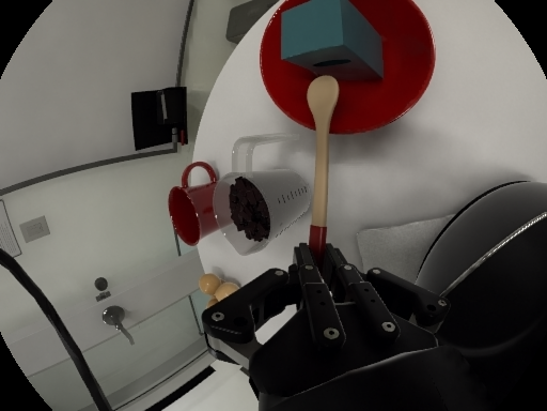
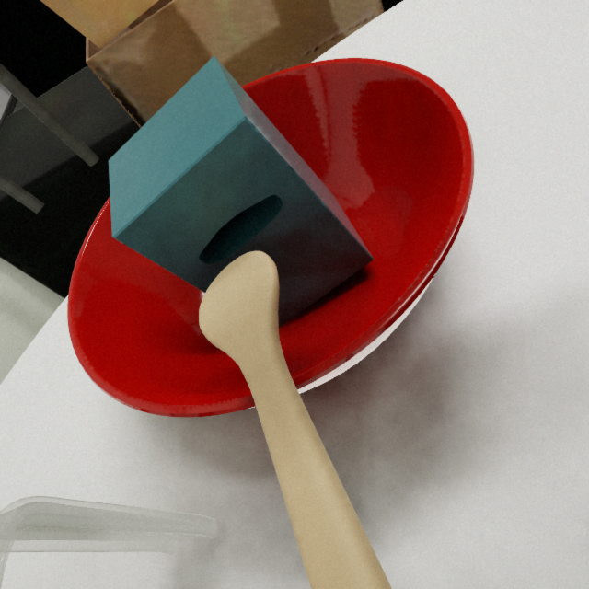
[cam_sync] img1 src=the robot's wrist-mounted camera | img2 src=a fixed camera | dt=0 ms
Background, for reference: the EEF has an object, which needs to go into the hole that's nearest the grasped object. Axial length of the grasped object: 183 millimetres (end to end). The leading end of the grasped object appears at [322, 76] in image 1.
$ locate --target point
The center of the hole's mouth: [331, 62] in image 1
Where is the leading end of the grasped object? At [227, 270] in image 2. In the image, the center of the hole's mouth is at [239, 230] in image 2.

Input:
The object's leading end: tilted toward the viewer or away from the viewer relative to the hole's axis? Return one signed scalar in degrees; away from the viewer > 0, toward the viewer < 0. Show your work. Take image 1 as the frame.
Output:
If it were straight, the object would be seen about 74° from end-on
It's seen about 61° from end-on
Its rear end leans 74 - 61 = 13° toward the viewer, so its leading end points away from the viewer
Final answer: 13
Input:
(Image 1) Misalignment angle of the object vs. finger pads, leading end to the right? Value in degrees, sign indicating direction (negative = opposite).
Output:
-1
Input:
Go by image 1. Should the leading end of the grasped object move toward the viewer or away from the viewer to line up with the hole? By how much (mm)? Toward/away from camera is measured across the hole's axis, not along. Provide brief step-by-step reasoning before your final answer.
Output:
Image 1: leading end at [322, 76], hole at [331, 62]
Image 2: leading end at [227, 270], hole at [239, 230]
Let g be the gap along the axis, d the offset away from image 1's camera, and s the offset to the right in image 1
s ≈ -7.4 mm
In image 1 it looks 12.2 mm out along the axis: 0.94 g + 0.35 d + 0.01 s = 12.2
In image 2 it looks 10.6 mm out along the axis: 0.64 g + 0.76 d + 0.1 s = 10.6
Solving: g = 10.9 mm, d = 5.7 mm
Final answer: 5.7 mm toward
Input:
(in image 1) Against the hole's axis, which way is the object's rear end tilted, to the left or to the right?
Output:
Right
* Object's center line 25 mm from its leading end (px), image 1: [322, 104]
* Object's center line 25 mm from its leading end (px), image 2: [244, 315]
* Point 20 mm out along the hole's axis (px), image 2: [254, 271]
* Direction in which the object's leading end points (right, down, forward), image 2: [-0.31, -0.53, 0.79]
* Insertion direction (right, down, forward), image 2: [-0.30, -0.70, 0.65]
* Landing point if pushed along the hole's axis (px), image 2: [220, 248]
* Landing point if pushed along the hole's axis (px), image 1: [321, 64]
